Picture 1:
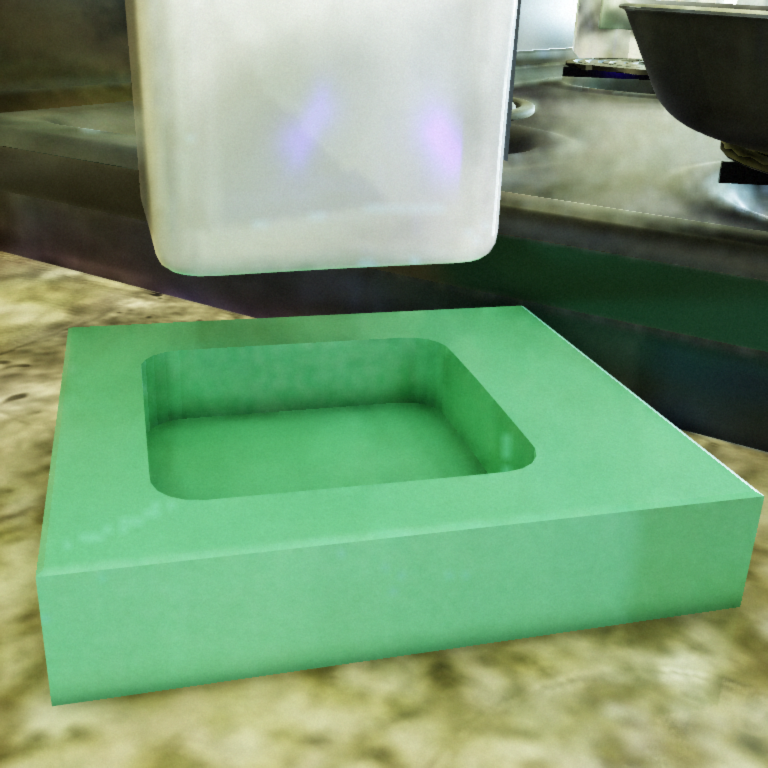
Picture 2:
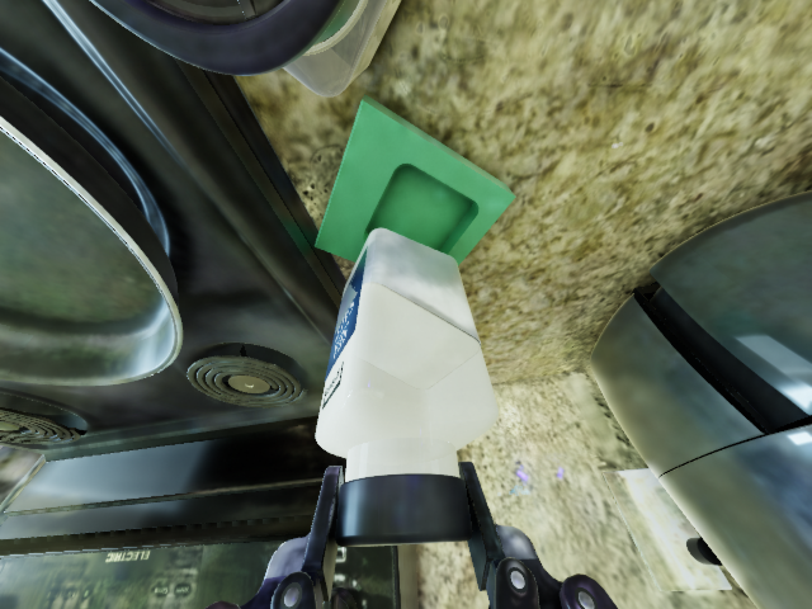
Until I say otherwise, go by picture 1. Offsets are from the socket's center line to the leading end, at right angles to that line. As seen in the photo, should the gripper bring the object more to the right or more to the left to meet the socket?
It should bring it more to the right.
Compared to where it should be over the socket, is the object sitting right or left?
left
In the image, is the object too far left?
Yes
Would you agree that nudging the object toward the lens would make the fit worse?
No
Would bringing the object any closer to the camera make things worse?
No
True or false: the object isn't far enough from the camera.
False
